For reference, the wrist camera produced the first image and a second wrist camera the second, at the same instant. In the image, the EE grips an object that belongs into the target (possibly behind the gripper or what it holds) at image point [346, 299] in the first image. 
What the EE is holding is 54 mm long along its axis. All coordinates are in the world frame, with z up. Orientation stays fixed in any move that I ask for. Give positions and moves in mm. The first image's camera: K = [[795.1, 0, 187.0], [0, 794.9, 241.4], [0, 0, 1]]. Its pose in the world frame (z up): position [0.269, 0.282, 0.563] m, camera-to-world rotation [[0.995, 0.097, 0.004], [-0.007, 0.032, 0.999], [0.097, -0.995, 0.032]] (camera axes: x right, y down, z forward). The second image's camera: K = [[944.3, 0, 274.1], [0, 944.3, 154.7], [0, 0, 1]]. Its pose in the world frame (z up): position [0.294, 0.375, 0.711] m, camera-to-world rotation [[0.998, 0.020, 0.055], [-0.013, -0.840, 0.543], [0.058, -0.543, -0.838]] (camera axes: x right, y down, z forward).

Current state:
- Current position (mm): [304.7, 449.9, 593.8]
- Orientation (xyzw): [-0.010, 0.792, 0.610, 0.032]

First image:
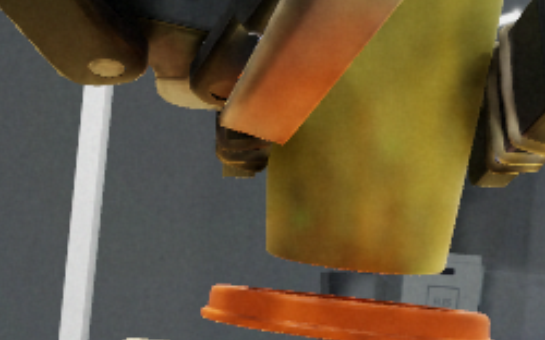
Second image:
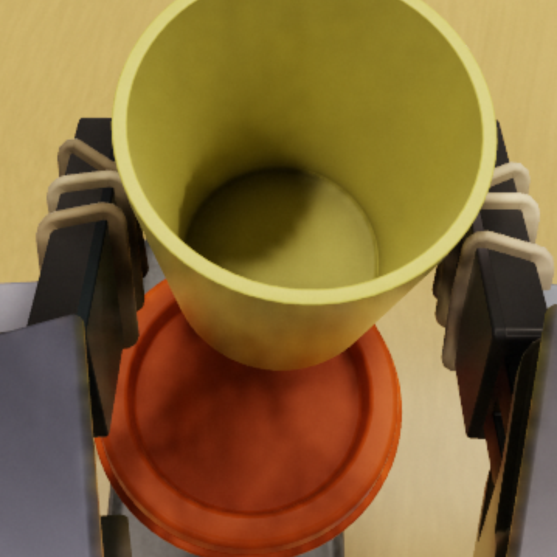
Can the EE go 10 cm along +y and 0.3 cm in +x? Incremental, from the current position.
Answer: [3.0, 100.0, 0.0]
